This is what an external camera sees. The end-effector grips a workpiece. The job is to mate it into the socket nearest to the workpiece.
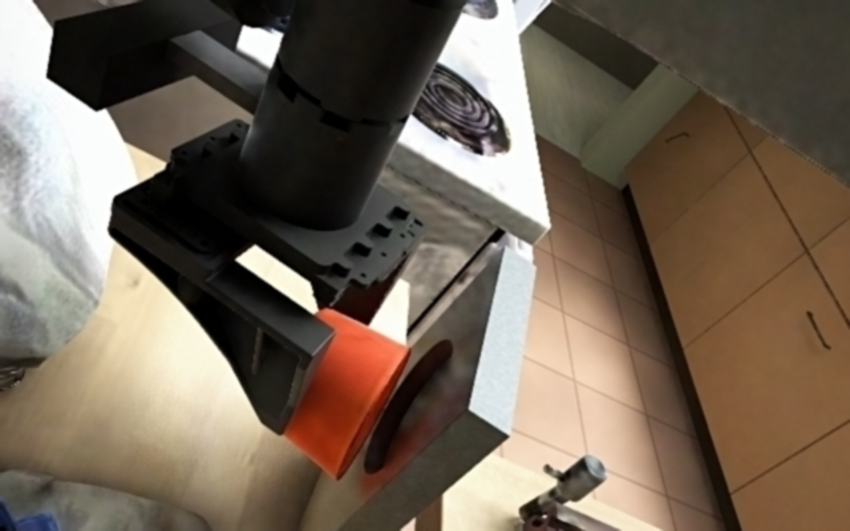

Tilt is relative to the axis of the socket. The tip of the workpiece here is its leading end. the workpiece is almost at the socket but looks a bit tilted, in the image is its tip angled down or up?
its tip is angled up.
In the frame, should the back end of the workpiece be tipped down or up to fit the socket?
up
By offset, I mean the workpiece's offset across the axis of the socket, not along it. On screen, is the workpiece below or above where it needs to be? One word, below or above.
below
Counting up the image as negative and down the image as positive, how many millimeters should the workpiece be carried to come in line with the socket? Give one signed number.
-12.0 mm
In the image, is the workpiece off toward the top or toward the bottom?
Bottom
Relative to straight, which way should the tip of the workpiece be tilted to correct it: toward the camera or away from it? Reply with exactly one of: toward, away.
away
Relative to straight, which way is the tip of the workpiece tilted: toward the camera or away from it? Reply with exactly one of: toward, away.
toward
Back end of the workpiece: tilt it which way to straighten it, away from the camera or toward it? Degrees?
Toward the camera, 16°
